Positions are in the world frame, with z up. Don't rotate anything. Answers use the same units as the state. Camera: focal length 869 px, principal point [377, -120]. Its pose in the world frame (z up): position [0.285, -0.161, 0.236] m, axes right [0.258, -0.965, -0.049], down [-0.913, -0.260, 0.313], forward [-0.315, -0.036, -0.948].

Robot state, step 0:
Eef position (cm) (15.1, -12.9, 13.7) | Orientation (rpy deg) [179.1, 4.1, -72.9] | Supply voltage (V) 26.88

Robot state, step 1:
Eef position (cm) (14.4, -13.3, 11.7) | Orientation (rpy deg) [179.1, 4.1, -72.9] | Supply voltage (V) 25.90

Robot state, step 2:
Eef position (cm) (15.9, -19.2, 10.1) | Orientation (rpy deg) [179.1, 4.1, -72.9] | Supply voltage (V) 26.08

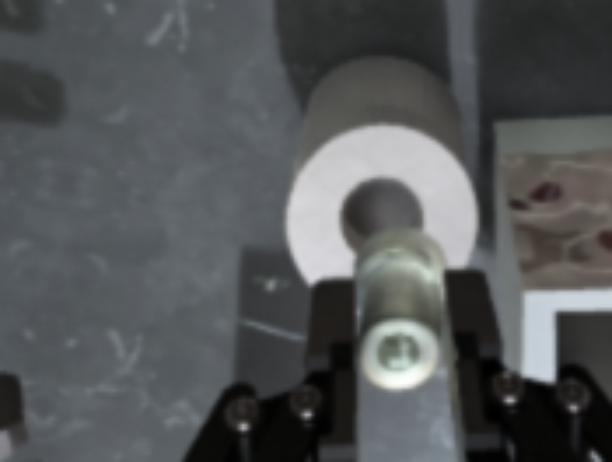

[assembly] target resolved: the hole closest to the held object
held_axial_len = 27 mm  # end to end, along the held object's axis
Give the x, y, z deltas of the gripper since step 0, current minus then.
(0.8, -6.3, -3.6)
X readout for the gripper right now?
15.9 cm
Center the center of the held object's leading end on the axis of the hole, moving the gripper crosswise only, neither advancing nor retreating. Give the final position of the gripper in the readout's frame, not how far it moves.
(15.6, -19.1, 10.2)
